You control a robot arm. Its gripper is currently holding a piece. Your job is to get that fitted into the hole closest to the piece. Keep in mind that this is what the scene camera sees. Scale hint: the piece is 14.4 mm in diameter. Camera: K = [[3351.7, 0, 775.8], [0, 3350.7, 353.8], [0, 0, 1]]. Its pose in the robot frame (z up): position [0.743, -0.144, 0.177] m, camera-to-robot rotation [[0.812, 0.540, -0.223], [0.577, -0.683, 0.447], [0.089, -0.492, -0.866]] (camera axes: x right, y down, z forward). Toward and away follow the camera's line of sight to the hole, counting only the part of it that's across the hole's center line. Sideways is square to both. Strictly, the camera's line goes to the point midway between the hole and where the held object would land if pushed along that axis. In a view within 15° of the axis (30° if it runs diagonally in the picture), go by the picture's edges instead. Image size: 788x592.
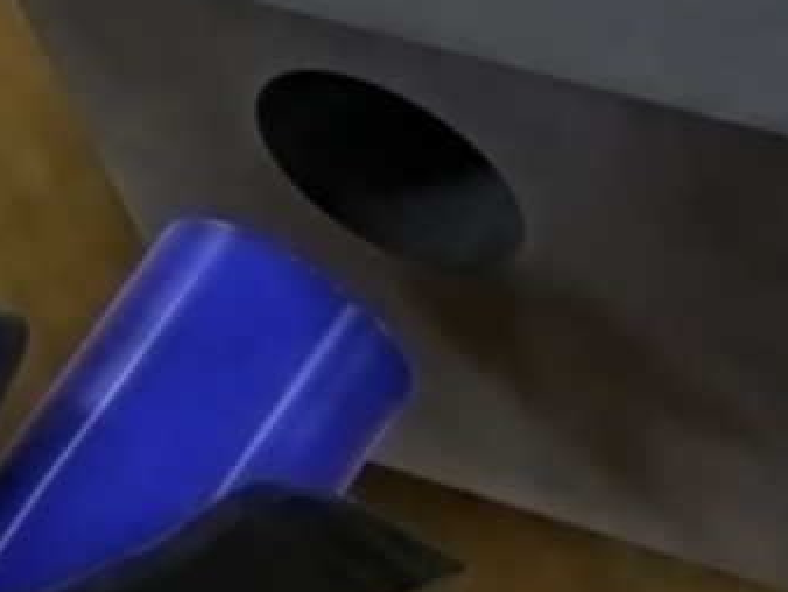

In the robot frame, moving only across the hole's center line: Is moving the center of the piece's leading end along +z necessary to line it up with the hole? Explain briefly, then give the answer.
Move right ≈ 0.5 mm, along [0.94, 0.17, -0.30]
Move farther from the camera ≈ -3.4 mm, along [-0.30, -0.05, -0.95]
z: 0.5 × -0.3 + -3.4 × -0.95 = 3.1 mm
Final answer: Yes

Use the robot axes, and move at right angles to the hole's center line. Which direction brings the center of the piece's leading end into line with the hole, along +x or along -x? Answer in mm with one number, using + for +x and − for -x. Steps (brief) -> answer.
Move right ≈ 0.5 mm, along [0.94, 0.17, -0.30]
Move farther from the camera ≈ -3.4 mm, along [-0.30, -0.05, -0.95]
x: 0.5 × 0.94 + -3.4 × -0.3 = 1.5 mm
Final answer: 1.5

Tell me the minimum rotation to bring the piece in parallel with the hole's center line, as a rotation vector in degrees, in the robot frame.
[-6, -1, 4]

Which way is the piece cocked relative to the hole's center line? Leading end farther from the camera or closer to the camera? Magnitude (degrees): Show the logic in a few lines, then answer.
If it were straight, the piece would be seen about 65° from end-on
It's seen about 71° from end-on
Its rear end leans 71 - 65 = 6° farther from the camera, so its leading end points closer to the camera
Final answer: Closer, 6°

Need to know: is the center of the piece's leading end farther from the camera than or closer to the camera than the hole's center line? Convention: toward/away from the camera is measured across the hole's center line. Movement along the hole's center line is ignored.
Farther

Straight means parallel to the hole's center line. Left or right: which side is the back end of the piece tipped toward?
Left

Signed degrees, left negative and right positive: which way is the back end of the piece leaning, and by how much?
-2°

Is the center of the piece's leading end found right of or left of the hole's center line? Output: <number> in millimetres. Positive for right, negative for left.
-0.5

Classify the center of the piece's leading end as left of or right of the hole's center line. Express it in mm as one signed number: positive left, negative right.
0.5

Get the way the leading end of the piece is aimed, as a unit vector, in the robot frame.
[-0.11, 0.99, 0.10]

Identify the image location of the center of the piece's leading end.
(291, 308)

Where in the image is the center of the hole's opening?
(390, 175)

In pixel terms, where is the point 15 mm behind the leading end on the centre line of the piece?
(120, 552)

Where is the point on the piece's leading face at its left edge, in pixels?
(168, 225)

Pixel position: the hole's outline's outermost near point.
(430, 112)

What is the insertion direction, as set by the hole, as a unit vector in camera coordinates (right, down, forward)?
[0.42, -0.77, 0.48]

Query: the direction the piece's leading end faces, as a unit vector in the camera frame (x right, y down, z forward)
[0.49, -0.78, 0.38]

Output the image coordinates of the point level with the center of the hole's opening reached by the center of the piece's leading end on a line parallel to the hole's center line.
(363, 195)

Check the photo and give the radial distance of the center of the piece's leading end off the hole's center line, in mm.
3.5 mm
